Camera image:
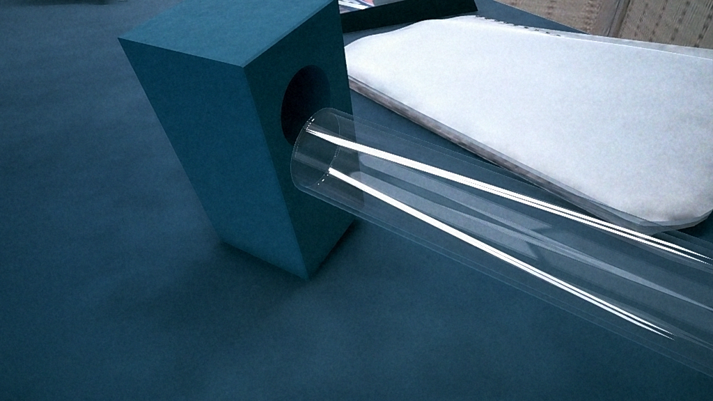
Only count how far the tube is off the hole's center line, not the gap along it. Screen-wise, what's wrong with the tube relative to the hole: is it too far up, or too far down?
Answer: It's too far down on the screen.

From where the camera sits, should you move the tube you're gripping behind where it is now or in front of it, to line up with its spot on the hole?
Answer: Behind

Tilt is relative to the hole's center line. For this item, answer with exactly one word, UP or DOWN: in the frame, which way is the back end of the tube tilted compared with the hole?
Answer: DOWN

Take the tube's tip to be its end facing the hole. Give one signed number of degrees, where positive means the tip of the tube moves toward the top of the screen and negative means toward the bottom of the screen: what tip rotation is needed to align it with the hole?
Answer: -4.4

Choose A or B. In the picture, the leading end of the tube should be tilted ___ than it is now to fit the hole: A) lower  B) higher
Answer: A

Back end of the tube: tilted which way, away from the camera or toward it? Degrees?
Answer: Away from the camera, 2.0°
